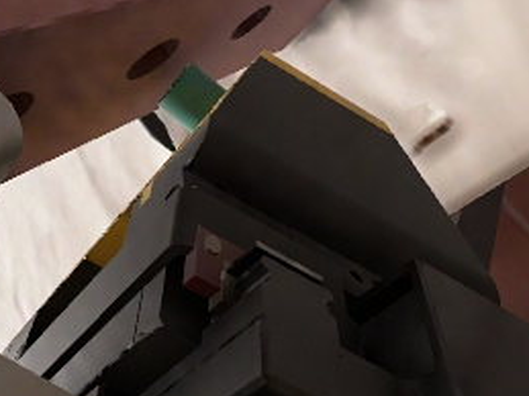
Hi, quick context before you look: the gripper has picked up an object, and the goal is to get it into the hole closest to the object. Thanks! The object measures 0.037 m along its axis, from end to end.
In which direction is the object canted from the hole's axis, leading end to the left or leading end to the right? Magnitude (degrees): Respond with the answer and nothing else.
left, 14.6°
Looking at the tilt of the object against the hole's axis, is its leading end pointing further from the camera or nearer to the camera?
nearer
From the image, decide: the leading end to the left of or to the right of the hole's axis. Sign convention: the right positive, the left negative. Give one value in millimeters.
0.7
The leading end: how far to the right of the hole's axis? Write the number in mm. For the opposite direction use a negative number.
0.7
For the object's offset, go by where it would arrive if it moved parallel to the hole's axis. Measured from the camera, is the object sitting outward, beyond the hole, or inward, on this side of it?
Outward
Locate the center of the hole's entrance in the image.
(153, 59)
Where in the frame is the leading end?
(173, 82)
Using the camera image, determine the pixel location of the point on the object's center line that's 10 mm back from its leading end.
(202, 105)
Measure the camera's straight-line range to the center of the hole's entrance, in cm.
14.6 cm
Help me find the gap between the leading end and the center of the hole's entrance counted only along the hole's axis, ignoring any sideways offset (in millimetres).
5.6 mm
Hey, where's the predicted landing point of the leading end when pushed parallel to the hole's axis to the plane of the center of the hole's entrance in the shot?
(162, 66)
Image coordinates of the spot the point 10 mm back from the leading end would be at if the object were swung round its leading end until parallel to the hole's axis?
(195, 111)
